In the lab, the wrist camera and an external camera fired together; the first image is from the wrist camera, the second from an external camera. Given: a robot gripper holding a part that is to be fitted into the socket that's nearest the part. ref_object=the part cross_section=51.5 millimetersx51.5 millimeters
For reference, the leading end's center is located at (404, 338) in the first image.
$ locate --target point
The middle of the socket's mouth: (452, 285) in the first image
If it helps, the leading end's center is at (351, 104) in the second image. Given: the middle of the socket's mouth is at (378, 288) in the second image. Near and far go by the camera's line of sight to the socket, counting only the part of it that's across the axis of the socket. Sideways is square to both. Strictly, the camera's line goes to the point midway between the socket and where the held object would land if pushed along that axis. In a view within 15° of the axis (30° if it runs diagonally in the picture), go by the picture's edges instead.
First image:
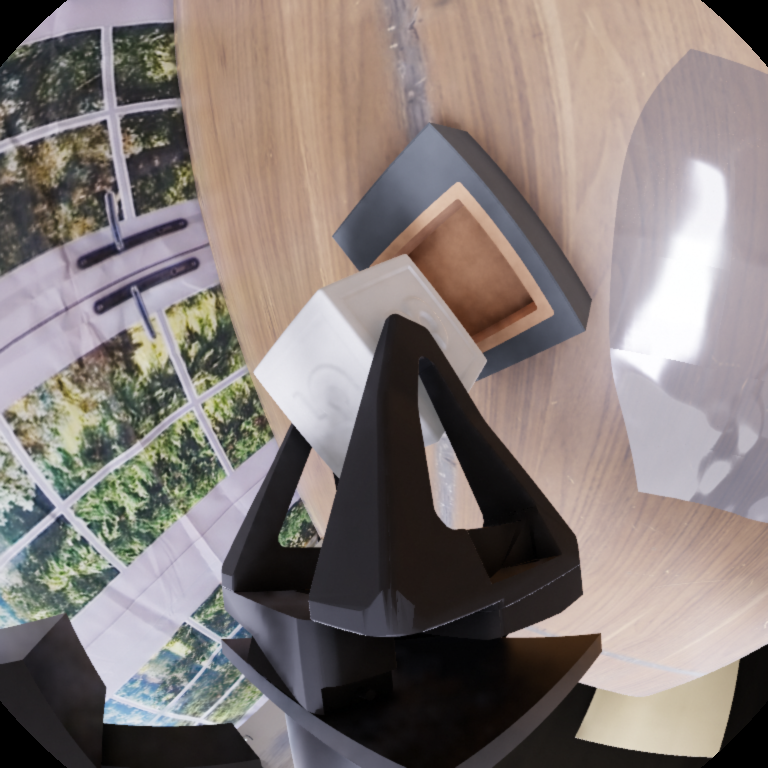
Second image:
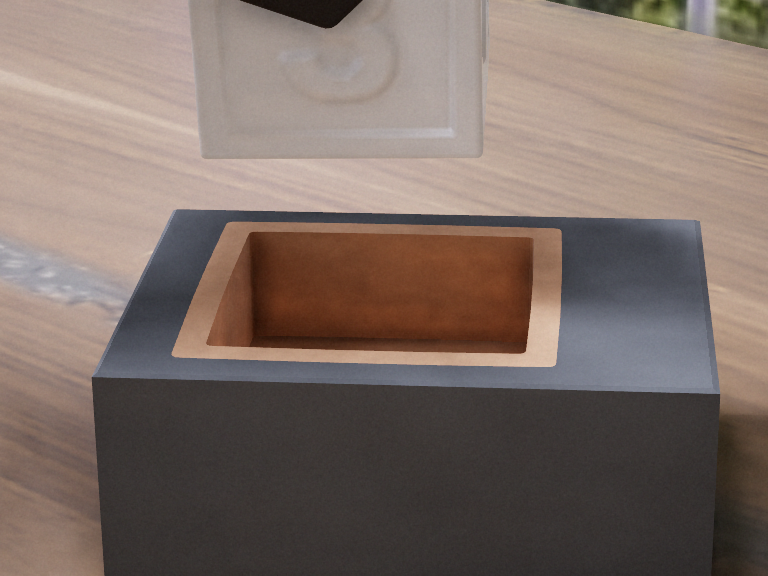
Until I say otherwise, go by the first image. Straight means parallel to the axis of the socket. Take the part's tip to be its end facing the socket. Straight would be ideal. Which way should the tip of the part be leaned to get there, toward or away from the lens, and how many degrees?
Toward the lens, 6°
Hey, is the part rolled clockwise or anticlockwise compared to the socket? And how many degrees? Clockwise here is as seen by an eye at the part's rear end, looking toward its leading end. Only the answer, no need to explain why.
Anticlockwise, 1°
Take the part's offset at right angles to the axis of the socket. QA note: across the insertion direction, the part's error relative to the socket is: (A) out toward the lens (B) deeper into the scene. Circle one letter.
B
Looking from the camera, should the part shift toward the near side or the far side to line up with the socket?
Near side
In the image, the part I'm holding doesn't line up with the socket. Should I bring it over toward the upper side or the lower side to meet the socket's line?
upper
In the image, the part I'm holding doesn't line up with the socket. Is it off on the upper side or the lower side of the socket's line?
lower
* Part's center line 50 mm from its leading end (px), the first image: (331, 400)
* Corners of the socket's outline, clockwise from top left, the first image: (379, 269), (458, 196), (539, 309), (446, 359)
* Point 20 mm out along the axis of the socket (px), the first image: (432, 299)
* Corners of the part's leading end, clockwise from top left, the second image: (234, 52), (489, 50), (483, 162), (199, 162)
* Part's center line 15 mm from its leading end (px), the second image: (348, 30)
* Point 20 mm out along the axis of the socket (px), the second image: (377, 188)
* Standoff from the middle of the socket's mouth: 31 mm
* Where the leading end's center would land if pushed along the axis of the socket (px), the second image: (354, 258)
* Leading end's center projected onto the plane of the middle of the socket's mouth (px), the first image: (438, 311)
